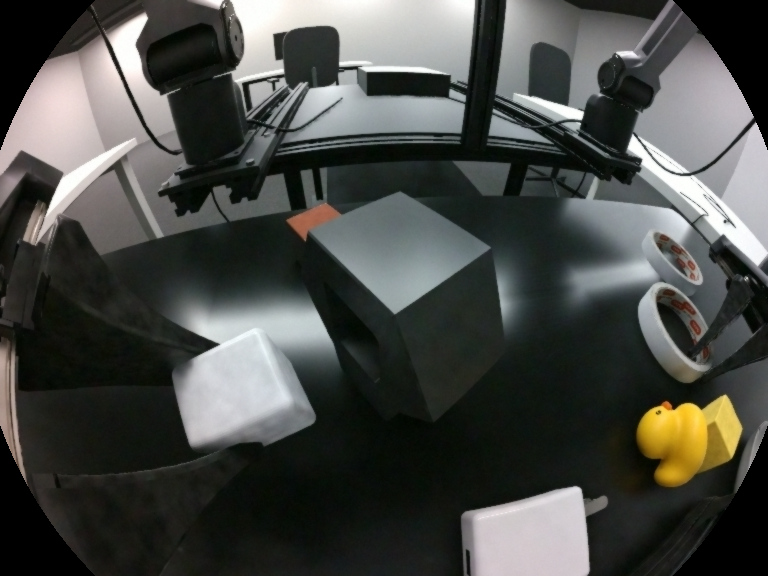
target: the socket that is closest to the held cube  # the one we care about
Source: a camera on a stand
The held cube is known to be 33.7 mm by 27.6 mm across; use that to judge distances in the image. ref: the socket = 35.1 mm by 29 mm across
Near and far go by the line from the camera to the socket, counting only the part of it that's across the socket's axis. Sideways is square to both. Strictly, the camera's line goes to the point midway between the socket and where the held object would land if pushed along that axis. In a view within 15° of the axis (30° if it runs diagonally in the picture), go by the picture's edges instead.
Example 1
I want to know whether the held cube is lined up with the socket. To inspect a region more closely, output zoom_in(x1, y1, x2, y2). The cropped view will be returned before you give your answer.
zoom_in(90, 170, 410, 490)
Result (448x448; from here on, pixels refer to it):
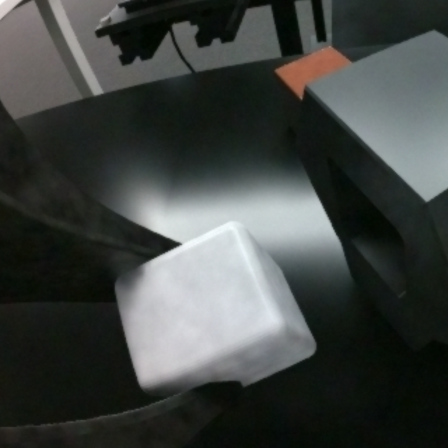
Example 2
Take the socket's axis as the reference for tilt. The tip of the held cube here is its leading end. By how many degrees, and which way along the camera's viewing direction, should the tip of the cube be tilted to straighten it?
7° away from the camera
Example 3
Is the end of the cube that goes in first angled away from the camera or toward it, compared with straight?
toward
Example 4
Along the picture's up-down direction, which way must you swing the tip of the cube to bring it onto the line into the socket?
Upward
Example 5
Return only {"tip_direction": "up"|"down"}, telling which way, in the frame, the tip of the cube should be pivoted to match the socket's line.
{"tip_direction": "up"}
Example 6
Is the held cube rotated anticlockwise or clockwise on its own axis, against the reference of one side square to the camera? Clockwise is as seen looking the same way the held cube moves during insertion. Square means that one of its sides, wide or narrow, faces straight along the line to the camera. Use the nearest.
Anticlockwise
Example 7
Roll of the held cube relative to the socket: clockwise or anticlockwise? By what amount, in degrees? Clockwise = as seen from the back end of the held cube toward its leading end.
Clockwise, 8°
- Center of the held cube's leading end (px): (283, 291)
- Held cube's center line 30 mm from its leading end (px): (176, 341)
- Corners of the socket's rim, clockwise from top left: (324, 150), (404, 237), (405, 305), (344, 232)
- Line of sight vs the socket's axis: 76°
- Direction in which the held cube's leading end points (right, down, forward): [0.86, -0.42, 0.30]
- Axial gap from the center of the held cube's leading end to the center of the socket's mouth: 24.3 mm
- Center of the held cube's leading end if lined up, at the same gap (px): (282, 289)
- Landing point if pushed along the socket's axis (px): (368, 236)
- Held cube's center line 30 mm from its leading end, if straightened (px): (177, 355)
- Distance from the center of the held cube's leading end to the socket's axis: 0.5 mm
